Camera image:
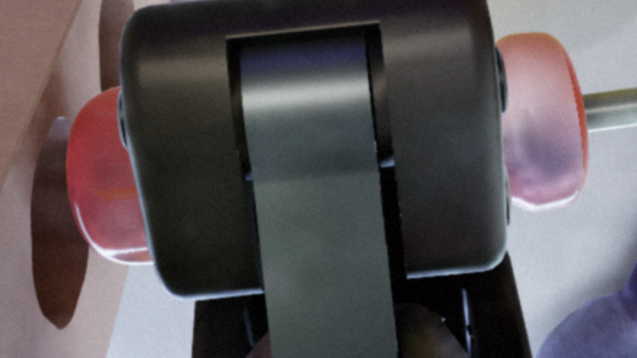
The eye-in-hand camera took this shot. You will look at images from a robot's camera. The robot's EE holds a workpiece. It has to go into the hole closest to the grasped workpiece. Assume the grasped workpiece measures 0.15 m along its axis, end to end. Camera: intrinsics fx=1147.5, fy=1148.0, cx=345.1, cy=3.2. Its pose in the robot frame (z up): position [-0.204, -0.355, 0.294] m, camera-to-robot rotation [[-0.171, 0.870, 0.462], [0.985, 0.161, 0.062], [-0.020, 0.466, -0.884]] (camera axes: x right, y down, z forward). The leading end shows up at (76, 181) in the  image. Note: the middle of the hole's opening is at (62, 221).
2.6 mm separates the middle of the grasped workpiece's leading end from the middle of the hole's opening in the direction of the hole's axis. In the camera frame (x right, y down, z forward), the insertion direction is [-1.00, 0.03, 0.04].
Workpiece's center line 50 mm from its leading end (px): (380, 140)
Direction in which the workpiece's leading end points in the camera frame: [-0.99, 0.14, 0.03]
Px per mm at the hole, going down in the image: 6.2
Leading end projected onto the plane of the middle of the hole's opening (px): (60, 182)
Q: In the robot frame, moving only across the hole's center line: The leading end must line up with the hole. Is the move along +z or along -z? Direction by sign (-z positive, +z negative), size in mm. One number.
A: -2.4
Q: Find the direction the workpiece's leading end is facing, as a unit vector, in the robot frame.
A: [0.30, -0.95, 0.06]
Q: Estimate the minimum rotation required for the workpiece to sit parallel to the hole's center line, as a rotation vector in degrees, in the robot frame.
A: [3, 1, -5]
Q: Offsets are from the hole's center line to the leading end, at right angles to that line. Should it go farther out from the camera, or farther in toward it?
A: Farther out from the camera, 1.8 mm.
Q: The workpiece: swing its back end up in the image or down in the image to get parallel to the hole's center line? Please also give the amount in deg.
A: Down, 6°
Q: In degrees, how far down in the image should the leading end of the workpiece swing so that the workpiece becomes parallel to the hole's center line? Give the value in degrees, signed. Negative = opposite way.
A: -6
